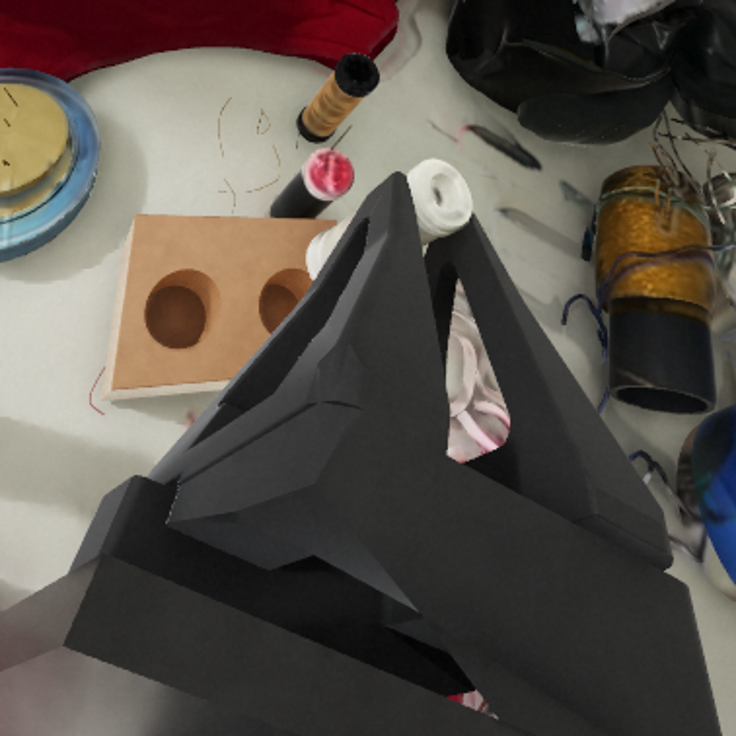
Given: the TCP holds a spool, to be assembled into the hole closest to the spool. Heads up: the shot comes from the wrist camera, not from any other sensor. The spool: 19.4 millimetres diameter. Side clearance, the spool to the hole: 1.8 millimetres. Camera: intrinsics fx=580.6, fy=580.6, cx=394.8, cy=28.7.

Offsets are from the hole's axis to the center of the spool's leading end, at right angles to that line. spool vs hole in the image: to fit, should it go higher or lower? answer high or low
low
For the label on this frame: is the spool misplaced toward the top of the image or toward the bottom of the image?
Top
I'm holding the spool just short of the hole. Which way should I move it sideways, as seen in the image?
Left.
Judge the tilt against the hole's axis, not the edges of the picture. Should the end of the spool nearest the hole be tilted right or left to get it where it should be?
right
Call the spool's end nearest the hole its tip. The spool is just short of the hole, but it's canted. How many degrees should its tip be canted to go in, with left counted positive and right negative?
-10°
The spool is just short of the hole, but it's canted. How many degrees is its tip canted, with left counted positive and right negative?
+10°
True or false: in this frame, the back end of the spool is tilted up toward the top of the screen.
True
